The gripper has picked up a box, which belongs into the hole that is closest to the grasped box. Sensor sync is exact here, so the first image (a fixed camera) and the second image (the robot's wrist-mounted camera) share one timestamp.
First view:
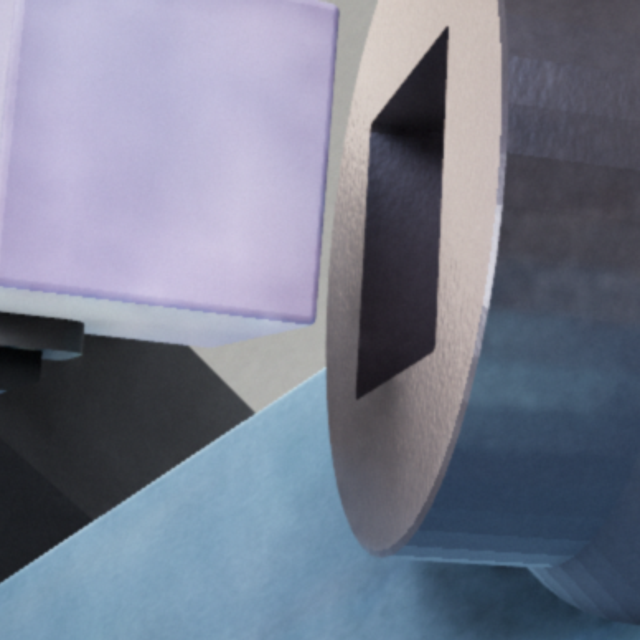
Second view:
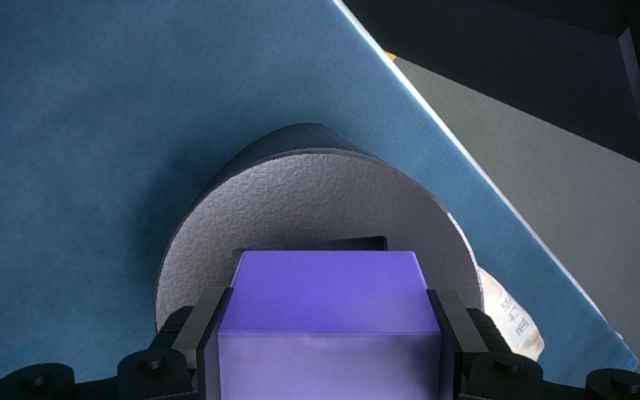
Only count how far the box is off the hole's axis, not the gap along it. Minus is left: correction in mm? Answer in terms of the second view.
-4.2 mm
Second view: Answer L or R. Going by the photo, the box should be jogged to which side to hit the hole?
L
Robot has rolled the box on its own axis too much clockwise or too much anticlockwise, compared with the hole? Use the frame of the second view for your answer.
clockwise
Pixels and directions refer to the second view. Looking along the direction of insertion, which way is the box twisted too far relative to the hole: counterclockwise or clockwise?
clockwise
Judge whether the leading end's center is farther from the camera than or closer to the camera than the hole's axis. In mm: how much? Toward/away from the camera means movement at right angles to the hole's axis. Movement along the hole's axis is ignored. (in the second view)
3.7 mm closer
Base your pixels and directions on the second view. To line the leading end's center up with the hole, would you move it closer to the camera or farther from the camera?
farther
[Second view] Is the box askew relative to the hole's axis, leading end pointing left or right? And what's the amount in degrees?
1° left
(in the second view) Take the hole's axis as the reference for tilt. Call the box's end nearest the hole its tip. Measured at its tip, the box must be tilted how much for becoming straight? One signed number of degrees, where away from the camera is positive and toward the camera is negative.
+10°
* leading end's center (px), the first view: [274, 186]
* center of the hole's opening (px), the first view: [399, 223]
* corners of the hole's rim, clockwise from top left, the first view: [449, 23], [435, 350], [355, 401], [370, 119]
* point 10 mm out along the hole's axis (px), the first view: [342, 216]
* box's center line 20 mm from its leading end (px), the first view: [159, 168]
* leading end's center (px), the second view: [330, 326]
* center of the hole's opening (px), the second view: [318, 316]
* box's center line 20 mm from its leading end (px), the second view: [331, 361]
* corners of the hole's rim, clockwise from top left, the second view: [231, 249], [389, 234], [402, 382], [249, 396]
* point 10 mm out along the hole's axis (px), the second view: [317, 326]
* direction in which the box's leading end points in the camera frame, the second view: [0.01, -0.28, 0.96]
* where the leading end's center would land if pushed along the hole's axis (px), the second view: [330, 306]
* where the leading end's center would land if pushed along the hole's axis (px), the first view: [396, 201]
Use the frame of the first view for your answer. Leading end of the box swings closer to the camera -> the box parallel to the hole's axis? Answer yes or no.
yes
